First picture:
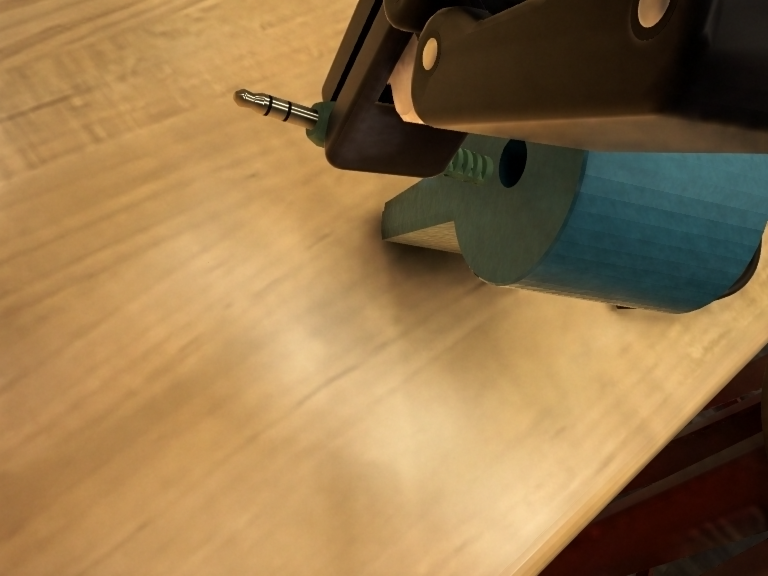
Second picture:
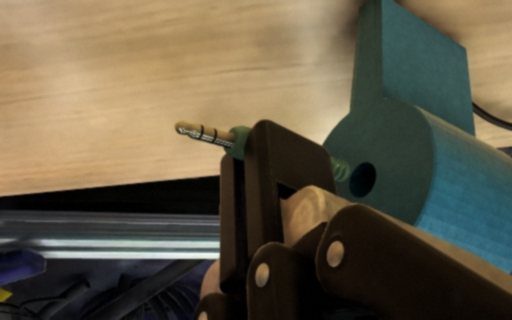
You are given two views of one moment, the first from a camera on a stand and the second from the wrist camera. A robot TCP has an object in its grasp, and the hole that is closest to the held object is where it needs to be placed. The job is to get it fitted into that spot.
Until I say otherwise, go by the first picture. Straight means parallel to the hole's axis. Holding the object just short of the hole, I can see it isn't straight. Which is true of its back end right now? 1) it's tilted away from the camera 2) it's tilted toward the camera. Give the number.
2
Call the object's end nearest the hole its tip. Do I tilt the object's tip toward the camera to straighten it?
Yes.
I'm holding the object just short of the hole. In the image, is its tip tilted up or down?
Down
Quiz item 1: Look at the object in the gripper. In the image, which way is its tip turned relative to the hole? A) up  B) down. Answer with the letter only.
B
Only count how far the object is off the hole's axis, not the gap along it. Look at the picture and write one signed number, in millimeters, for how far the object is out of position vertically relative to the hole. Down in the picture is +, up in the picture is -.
+3 mm
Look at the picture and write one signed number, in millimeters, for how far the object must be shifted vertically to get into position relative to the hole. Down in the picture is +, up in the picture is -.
-3 mm
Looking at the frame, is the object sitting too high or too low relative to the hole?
Too low
